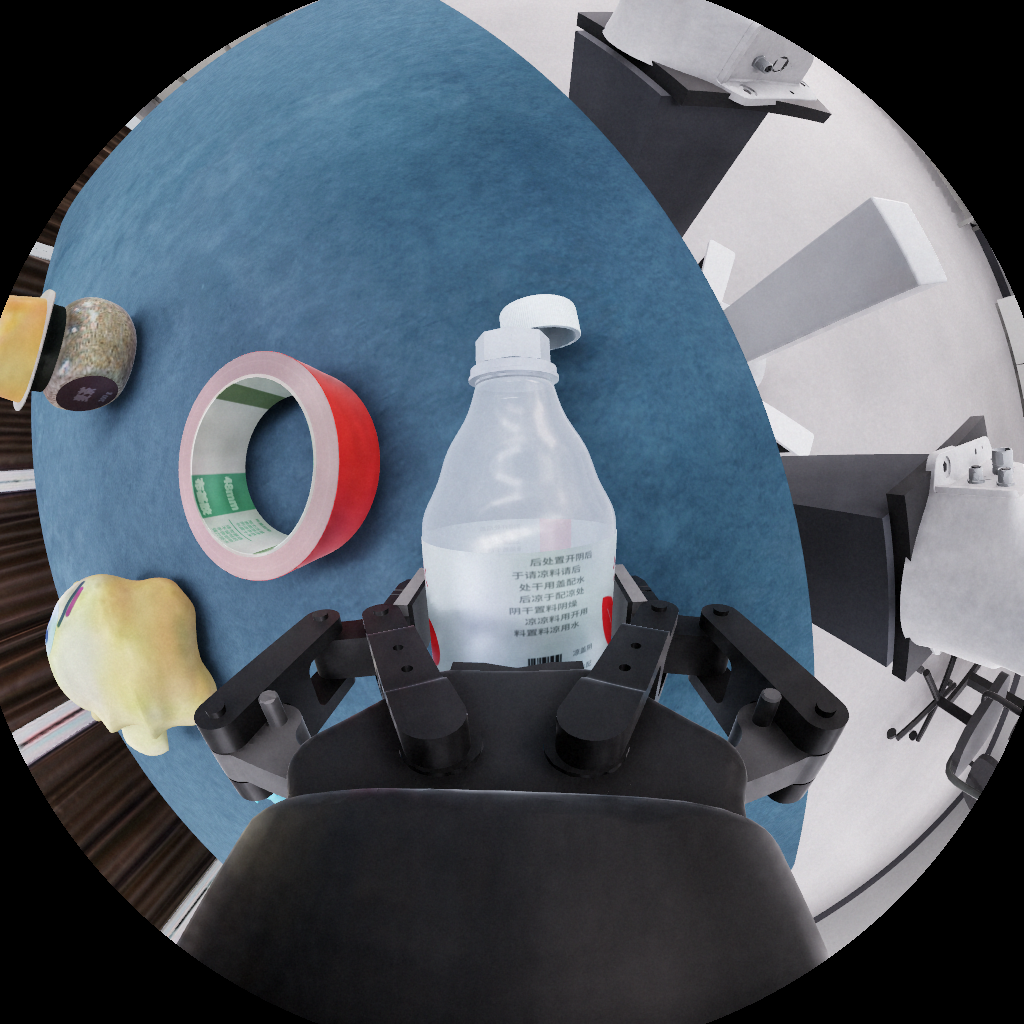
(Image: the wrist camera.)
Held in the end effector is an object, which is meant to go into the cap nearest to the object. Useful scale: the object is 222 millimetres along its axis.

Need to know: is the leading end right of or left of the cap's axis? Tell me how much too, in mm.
left, 11.1 mm
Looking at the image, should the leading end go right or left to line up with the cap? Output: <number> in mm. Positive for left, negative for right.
-11.1
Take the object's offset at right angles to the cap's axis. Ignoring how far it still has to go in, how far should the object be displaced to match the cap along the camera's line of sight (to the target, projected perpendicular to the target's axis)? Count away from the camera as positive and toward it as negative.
+15.7 mm
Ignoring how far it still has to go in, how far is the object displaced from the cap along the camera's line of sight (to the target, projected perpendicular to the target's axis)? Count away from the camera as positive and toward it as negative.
-15.7 mm
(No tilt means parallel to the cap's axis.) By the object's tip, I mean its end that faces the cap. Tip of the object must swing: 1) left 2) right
1
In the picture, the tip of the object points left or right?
right
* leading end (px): (512, 339)
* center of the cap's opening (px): (542, 340)
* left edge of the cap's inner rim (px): (507, 344)
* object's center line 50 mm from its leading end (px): (516, 476)
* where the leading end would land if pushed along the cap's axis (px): (510, 330)
